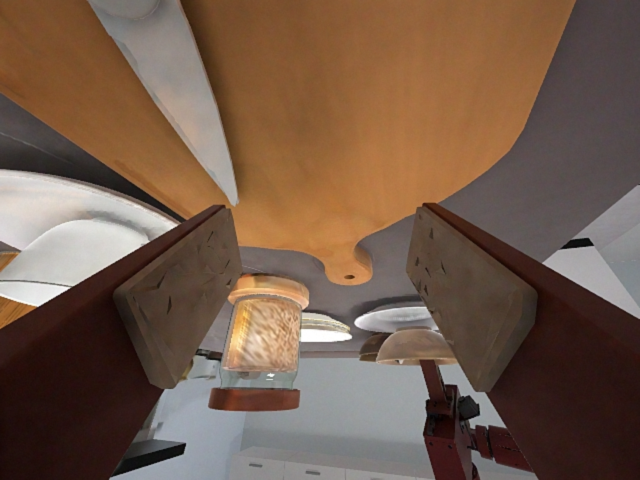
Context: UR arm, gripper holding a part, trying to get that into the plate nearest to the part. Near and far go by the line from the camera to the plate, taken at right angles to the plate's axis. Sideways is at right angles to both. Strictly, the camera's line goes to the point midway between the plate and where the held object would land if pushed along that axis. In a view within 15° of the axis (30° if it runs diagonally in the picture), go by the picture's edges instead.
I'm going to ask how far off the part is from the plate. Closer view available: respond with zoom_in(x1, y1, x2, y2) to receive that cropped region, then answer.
zoom_in(280, 210, 530, 460)
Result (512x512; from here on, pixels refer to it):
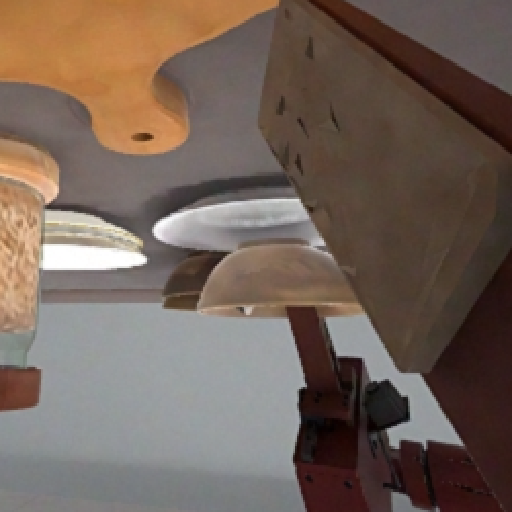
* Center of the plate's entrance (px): [262, 230]
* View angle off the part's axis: 80°
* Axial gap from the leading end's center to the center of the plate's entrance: 8.5 mm
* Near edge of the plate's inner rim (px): [256, 202]
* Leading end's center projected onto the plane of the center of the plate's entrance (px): [270, 234]
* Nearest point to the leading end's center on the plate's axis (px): [265, 241]
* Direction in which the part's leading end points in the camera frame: [0.02, -0.84, 0.54]

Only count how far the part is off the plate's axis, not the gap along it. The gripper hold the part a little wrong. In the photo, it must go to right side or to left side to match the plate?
Left side

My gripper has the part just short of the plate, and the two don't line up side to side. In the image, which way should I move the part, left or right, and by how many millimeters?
Left, 5.1 mm
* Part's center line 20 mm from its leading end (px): [277, 271]
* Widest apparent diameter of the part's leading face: 77 px
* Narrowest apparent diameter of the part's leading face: 14 px
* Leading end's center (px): [272, 244]
